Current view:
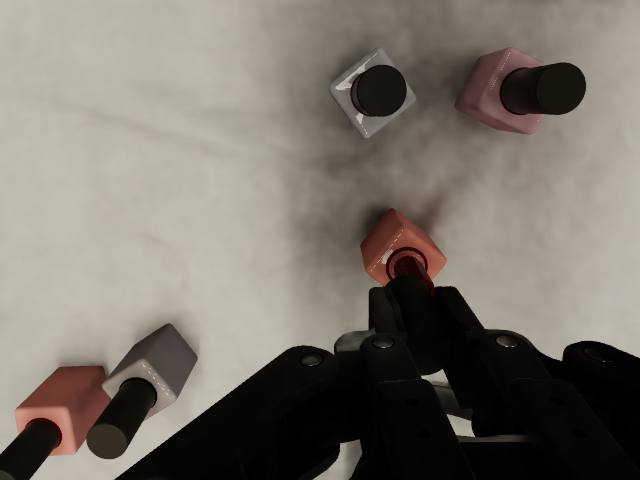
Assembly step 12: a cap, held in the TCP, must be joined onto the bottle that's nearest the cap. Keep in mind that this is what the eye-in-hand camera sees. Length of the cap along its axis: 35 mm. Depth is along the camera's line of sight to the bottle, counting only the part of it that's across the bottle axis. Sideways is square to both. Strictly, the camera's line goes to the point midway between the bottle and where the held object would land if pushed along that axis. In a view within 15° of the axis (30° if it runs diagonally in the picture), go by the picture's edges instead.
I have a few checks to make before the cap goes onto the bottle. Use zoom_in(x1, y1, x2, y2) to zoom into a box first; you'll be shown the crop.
zoom_in(300, 190, 470, 360)
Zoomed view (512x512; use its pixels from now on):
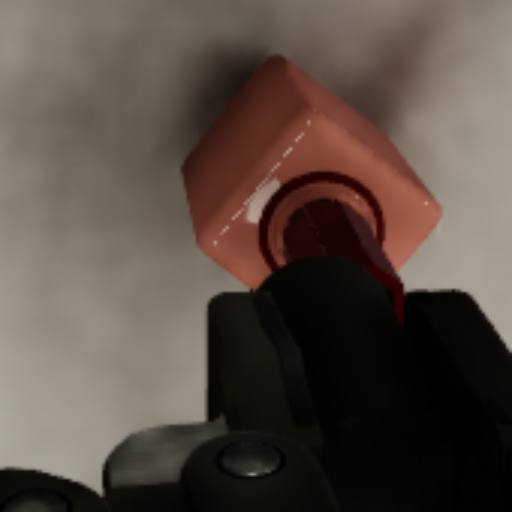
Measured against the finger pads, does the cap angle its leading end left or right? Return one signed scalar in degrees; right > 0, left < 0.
0
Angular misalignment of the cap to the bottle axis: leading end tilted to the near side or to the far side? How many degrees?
7° to the near side
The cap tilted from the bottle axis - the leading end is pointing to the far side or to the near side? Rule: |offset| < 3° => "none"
Near side
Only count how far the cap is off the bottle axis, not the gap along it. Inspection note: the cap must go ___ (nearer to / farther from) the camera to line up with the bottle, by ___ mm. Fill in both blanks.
Farther from, 6 mm
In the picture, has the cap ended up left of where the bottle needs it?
Yes
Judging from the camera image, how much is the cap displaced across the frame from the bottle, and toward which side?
5 mm toward the left
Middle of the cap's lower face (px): (318, 319)
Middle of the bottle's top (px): (358, 310)
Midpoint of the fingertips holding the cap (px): (333, 372)
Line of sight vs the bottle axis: 23°
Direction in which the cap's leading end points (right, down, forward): [0.00, -0.37, 0.93]
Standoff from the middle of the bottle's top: 12 mm
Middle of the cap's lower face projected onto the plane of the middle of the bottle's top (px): (304, 283)
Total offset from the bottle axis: 8 mm
